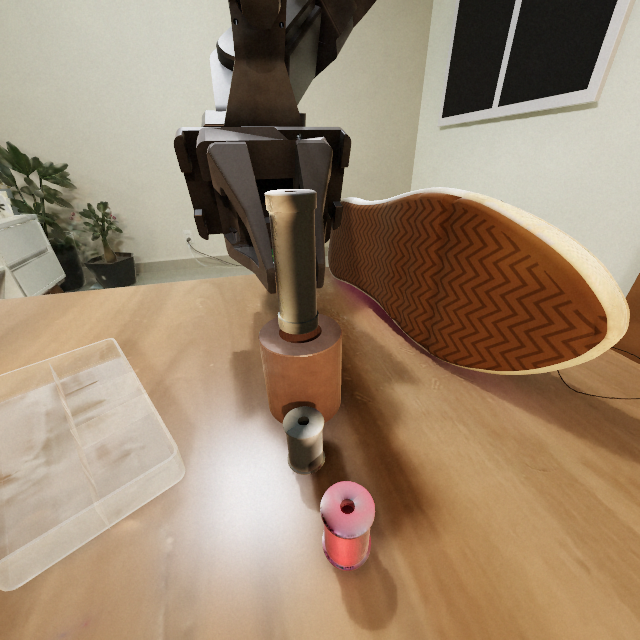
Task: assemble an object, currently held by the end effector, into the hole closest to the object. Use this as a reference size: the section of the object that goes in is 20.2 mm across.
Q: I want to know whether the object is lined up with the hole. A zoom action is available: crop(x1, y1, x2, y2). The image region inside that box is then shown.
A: crop(180, 170, 410, 400)
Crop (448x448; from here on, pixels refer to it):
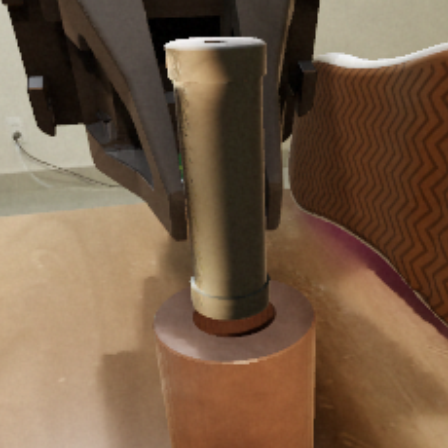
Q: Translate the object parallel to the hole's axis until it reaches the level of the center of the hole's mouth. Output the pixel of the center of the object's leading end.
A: (232,310)
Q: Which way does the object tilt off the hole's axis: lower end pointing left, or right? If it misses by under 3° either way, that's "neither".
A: neither
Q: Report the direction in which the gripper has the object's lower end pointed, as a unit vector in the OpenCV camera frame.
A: [0.02, 0.87, 0.50]
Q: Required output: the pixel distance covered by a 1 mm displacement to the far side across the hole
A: 2.0
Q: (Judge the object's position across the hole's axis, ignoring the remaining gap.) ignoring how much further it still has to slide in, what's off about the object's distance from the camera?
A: it's too far
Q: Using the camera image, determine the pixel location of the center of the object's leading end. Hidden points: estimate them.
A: (231,301)
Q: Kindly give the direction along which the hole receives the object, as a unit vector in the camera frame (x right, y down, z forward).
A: [0.02, 0.87, 0.50]
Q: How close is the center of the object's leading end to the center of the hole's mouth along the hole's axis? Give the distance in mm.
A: 2.8 mm
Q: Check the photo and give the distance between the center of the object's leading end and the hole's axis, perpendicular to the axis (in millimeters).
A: 1.7 mm
